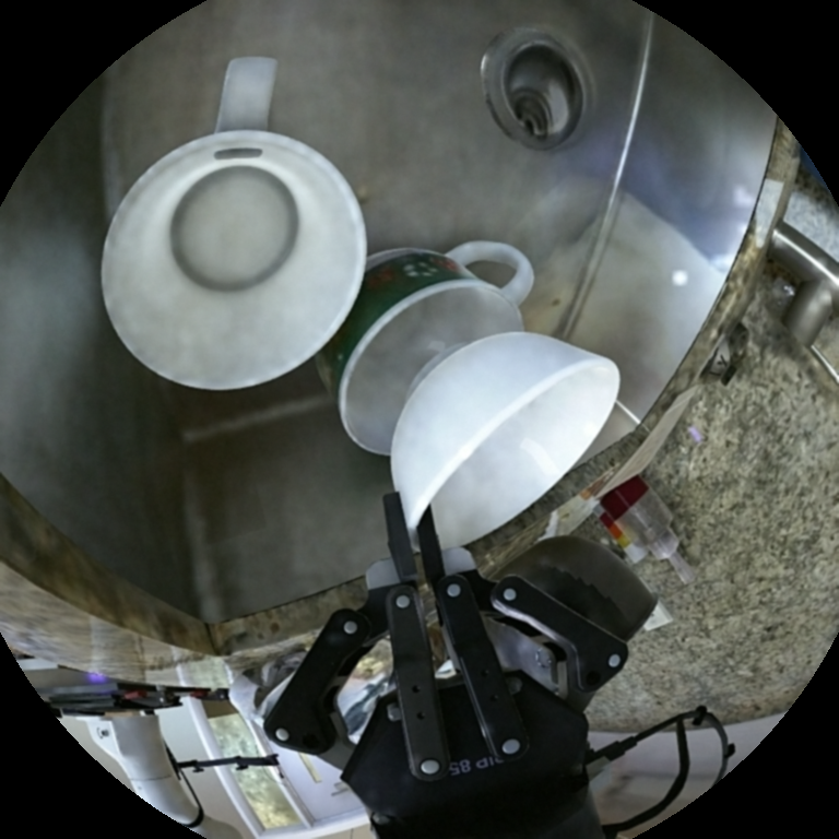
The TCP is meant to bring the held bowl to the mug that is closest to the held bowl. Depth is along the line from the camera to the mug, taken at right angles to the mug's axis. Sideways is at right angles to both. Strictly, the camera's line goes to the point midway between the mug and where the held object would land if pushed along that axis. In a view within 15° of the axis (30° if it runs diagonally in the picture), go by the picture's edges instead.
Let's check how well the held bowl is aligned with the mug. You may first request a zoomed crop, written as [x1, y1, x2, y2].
[210, 200, 560, 550]
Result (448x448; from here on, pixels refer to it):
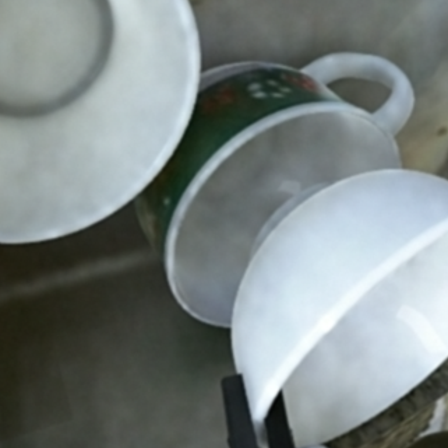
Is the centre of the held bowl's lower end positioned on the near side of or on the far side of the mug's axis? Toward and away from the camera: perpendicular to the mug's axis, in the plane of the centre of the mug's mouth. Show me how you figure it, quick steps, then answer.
Leading end at (311, 241), mug at (299, 233)
Gap along the axis ≈ 3.3 mm
Pushed straight in, it lands at (307, 237)
Its miss has a component of 8.1 px to the far side
Scale that way ≈ 1.36 px/mm
Offset = 8.1 / 1.36 = 6.0 mm
Answer: Far side
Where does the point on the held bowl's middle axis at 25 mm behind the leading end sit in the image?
(344, 278)
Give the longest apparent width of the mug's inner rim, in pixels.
260 px
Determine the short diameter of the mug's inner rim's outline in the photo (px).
166 px
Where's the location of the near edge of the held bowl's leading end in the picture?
(279, 205)
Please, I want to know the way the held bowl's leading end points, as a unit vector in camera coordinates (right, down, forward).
[-0.49, -0.65, 0.58]
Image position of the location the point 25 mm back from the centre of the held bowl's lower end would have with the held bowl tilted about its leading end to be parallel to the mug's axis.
(344, 279)
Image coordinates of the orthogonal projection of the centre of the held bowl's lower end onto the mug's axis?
(303, 238)
